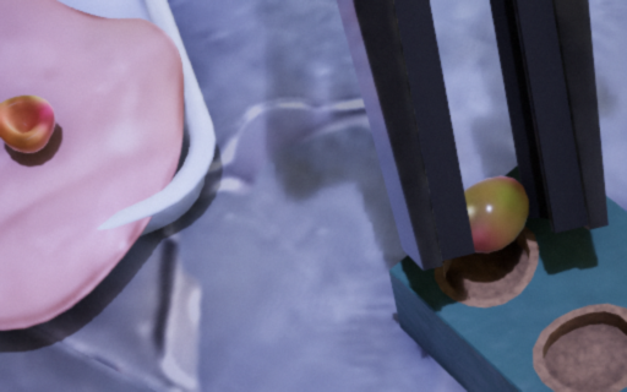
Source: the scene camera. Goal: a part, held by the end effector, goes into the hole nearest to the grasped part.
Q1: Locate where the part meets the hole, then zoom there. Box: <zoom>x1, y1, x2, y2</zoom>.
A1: <zoom>380, 150, 560, 330</zoom>
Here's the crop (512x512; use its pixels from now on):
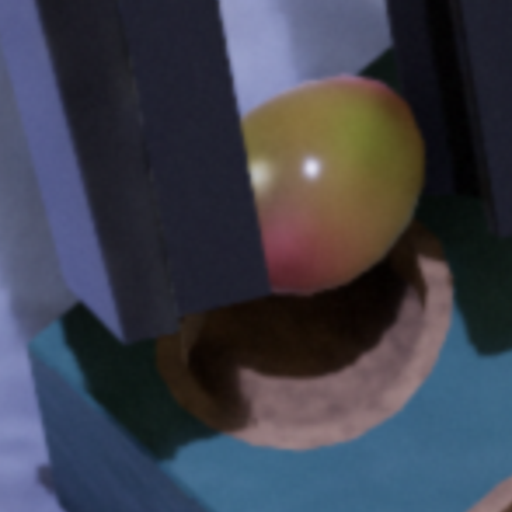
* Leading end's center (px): (315,194)
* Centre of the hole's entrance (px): (306,317)
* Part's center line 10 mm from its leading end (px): (295,139)
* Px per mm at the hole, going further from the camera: 10.2
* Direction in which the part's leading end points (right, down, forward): [0.29, 0.46, 0.84]
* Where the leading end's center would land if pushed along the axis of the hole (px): (319,265)
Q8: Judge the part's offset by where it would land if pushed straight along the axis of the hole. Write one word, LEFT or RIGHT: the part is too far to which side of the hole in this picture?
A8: RIGHT
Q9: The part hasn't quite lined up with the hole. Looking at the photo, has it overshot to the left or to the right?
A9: It has overshot to the right.
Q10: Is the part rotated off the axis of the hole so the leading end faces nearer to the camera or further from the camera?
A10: Further
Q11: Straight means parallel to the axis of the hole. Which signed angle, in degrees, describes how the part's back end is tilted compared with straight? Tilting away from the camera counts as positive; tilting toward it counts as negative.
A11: -5.9°
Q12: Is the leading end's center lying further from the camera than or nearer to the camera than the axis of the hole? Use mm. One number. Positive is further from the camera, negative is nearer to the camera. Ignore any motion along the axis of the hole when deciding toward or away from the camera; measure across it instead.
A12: 5.1
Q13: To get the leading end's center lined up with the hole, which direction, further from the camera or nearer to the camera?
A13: Nearer
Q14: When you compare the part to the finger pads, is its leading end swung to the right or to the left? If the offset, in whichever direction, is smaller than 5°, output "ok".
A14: Right
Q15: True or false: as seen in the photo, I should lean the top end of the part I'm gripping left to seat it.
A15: False
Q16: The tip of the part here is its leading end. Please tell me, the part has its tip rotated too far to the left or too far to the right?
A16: Too far to the right.
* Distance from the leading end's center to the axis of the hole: 5.3 mm
